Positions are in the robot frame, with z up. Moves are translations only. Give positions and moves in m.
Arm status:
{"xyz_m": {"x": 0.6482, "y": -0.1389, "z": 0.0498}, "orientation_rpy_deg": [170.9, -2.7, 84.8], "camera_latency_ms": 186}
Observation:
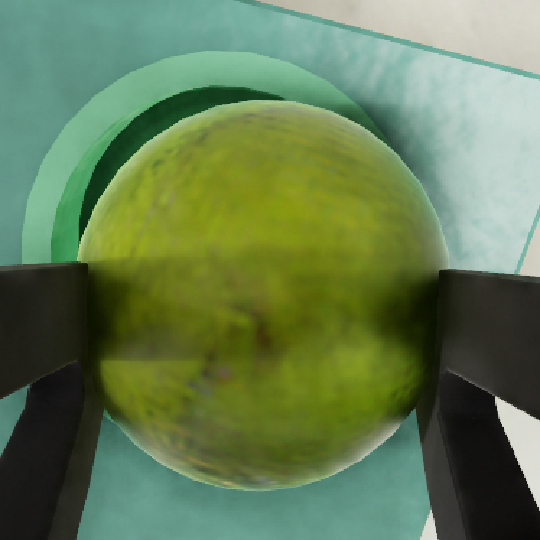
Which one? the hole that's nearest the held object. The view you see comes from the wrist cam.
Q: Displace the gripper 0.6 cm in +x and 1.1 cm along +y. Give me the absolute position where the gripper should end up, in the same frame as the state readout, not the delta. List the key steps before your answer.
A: Now at {"x": 0.6482, "y": -0.1389, "z": 0.0498}
Move by {"x": 0.0060, "y": 0.0110, "z": 0.0000}
x: 0.6482 + 0.0060 = 0.6542
y: -0.1389 + 0.0110 = -0.1279
z: 0.0498 + 0.0000 = 0.0498
=> {"x": 0.6542, "y": -0.1279, "z": 0.0498}
